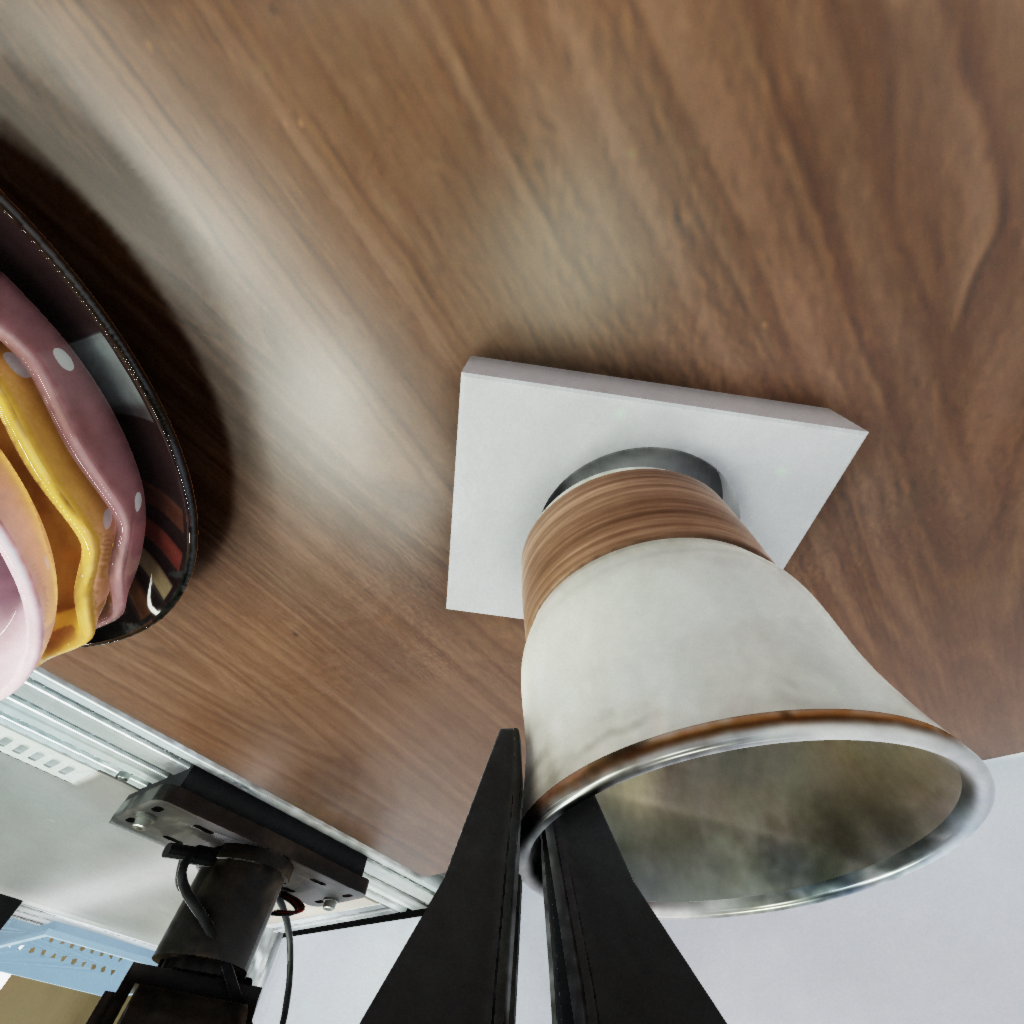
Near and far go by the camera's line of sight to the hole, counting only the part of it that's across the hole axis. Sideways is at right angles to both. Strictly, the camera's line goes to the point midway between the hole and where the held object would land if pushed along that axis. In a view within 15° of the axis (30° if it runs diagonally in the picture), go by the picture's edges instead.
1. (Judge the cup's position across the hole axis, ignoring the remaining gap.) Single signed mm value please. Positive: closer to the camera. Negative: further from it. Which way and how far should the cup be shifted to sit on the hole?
-6
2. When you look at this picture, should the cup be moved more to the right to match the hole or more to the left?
right
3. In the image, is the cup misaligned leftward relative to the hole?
Yes
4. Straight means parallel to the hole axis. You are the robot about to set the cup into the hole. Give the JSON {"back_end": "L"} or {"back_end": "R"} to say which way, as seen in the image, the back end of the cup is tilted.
{"back_end": "R"}
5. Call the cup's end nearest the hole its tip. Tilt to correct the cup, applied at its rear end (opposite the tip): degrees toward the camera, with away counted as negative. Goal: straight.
2.8°
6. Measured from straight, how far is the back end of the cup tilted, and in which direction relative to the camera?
2.8°, away from the camera
